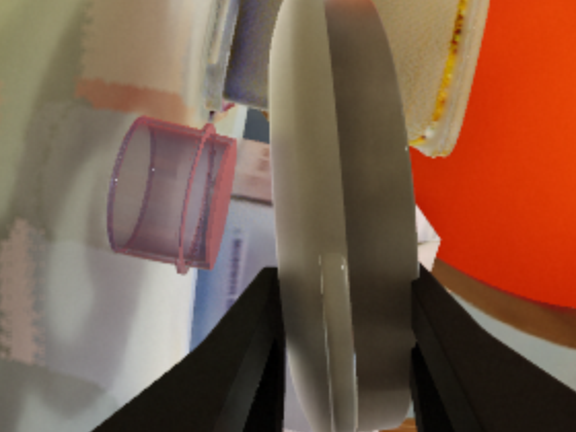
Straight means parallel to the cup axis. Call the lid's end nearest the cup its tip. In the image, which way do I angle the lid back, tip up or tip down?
Tip up

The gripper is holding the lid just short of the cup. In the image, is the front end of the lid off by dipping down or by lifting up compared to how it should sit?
down

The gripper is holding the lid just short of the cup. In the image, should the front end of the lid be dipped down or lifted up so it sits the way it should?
up

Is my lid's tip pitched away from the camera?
Yes.

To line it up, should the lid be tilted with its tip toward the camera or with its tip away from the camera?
Tilt it 3° with its tip toward the camera.
